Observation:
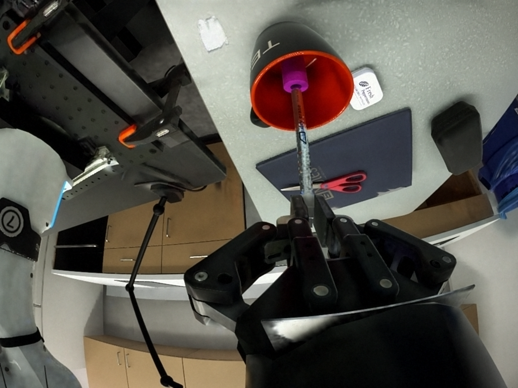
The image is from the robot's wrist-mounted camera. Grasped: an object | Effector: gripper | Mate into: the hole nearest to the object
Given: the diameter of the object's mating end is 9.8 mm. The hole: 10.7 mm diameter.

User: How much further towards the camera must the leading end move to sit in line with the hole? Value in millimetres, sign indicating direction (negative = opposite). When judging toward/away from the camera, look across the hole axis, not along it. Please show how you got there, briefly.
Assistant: Leading end at (296, 90), hole at (296, 87)
Gap along the axis ≈ 5.6 mm
Pushed straight in, it lands at (295, 85)
Its miss has a component of 1.3 px closer to the camera
Scale that way ≈ 0.55 px/mm
Offset = 1.3 / 0.55 = 2.4 mm
Answer: -2.4

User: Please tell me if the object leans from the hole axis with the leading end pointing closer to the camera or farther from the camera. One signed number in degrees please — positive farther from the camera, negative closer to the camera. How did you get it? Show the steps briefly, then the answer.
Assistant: If it were straight, the object would be seen about 59° from end-on
It's seen about 51° from end-on
Its tail end leans 59 - 51 = 8° closer to the camera, so its leading end points farther from the camera
Answer: 8
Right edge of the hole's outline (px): (301, 86)
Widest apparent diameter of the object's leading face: 11 px
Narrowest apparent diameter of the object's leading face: 6 px
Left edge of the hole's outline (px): (290, 87)
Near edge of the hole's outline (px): (295, 84)
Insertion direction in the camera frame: [-0.04, -0.99, 0.09]
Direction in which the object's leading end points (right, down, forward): [-0.02, -0.97, 0.24]
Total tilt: 8°
